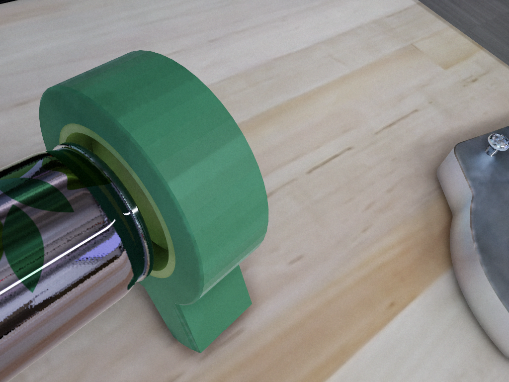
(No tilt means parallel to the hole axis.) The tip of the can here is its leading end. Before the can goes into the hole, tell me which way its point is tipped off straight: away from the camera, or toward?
Away

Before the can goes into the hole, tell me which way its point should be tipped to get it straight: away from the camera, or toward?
Toward

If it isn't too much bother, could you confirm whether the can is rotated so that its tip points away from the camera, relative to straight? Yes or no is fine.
Yes

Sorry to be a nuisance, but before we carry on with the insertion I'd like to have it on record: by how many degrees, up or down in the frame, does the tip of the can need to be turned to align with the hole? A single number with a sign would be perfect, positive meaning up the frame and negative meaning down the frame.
+2.2°
